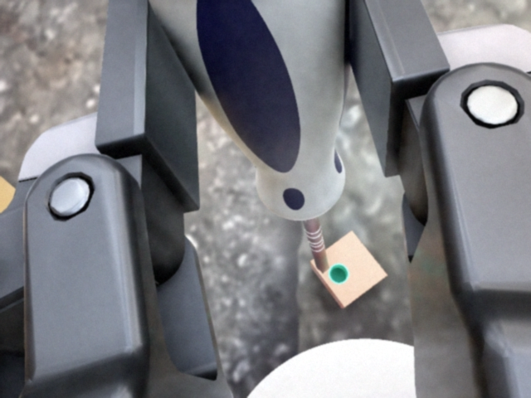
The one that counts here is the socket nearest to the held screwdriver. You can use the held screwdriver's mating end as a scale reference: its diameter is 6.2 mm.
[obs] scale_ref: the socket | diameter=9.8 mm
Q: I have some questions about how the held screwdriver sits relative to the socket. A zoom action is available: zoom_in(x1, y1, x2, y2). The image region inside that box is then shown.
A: zoom_in(280, 220, 380, 320)
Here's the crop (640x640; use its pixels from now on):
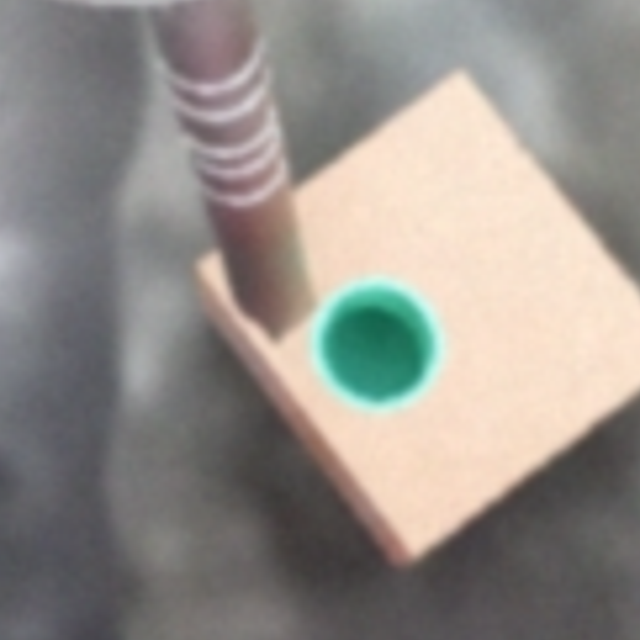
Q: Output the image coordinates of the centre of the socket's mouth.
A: [377, 344]
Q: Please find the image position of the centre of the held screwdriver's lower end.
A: [282, 331]
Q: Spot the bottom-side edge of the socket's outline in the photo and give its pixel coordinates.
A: [379, 402]
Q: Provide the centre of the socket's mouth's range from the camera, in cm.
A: 25.3 cm
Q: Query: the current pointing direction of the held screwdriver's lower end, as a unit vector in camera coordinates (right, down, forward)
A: [0.18, 0.41, 0.89]
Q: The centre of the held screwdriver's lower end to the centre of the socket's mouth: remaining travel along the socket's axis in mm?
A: Unclear when looking along the axis: probably 2 to 29 mm. A look from the side would settle it.
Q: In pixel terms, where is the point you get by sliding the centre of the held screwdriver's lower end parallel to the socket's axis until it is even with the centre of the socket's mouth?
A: [281, 349]
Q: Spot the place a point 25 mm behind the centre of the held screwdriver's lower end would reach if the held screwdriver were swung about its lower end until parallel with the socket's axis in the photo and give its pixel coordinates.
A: [283, 301]
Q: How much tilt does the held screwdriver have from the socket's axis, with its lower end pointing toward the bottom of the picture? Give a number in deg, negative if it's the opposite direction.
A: 10
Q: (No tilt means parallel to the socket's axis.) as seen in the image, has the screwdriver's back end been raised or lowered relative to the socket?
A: it's been raised.
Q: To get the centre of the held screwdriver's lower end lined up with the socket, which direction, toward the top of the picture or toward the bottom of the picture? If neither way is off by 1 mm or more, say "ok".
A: ok
